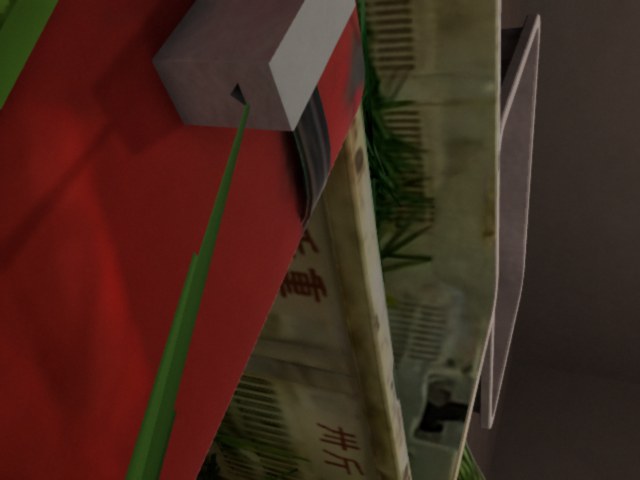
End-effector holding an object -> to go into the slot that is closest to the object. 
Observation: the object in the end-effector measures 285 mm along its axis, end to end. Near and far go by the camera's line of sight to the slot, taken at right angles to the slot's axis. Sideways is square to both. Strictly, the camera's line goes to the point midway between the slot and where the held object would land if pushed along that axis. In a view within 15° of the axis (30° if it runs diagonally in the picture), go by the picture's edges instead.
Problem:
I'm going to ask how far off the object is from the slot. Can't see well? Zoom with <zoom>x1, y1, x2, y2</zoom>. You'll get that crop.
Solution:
<zoom>130, 20, 320, 210</zoom>
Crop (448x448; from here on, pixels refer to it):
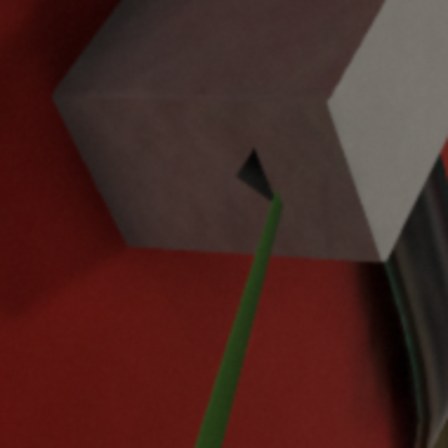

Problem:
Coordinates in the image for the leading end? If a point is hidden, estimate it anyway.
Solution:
(277, 196)

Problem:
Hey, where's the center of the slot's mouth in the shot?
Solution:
(251, 177)

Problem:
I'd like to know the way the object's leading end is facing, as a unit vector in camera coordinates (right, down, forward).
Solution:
[0.12, -0.78, 0.61]

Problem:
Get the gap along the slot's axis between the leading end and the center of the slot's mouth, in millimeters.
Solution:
4

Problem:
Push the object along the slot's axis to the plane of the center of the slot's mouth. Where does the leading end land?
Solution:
(292, 169)

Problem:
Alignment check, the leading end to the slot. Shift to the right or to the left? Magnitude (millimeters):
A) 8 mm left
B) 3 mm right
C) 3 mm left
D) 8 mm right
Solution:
C

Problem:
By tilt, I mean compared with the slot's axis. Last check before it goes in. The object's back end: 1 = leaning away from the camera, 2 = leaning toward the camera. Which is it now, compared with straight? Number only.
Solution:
2

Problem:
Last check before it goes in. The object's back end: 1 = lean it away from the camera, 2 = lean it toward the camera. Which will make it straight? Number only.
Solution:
1

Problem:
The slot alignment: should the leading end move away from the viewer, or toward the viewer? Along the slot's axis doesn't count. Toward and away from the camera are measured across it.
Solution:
away

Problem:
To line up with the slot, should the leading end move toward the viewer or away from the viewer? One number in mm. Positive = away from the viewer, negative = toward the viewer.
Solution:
4

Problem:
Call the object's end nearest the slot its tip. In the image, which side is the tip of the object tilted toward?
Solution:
Left

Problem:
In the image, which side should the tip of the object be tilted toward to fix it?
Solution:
Right
